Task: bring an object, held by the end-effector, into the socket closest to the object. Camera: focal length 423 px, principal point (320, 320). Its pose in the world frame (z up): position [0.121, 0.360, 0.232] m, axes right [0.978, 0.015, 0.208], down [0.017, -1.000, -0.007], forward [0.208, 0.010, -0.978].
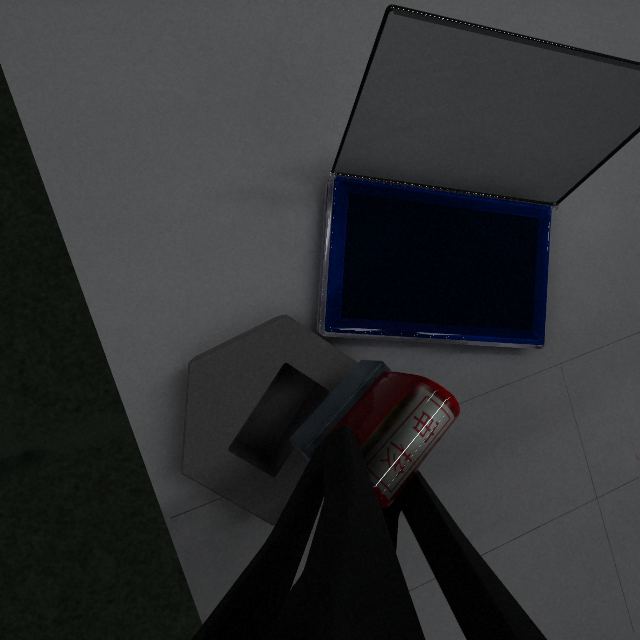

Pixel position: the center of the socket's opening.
(279, 419)
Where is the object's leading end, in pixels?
(345, 417)
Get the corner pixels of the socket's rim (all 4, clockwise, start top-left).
(285, 361), (330, 391), (274, 478), (227, 450)
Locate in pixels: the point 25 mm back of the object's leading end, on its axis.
(372, 428)
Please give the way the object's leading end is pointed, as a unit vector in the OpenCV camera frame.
[-0.33, 0.07, 0.94]
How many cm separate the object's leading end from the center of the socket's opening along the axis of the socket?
Hard to tell from nearly end-on: roughly 1.70 to 3.80 cm. A side view would help.
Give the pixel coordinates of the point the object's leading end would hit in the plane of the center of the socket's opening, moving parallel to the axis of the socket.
(328, 404)
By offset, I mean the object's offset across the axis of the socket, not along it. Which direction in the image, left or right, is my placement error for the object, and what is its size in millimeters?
Right, 23.3 mm
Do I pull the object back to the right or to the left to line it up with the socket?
left
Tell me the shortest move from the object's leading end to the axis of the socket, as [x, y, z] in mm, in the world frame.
[-23.2, -6.7, 0.0]
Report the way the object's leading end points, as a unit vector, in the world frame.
[-0.13, -0.06, -0.99]
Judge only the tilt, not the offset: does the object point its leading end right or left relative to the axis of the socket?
Left
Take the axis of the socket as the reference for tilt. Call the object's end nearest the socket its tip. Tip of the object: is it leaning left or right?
Left.
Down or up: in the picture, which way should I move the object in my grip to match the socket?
down
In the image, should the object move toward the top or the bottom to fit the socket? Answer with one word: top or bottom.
bottom
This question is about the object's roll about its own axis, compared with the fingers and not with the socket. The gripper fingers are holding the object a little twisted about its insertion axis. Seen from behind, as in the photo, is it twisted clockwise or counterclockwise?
Clockwise
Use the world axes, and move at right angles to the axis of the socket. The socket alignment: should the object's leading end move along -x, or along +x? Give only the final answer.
-x
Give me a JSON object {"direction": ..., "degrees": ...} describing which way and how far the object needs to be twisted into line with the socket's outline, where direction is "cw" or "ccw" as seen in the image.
{"direction": "ccw", "degrees": 13}
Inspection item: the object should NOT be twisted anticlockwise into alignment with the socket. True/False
False
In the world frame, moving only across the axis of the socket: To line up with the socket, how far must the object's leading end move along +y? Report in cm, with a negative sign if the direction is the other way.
-0.67
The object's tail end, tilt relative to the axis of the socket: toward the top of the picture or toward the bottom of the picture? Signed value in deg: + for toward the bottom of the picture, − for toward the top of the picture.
-3
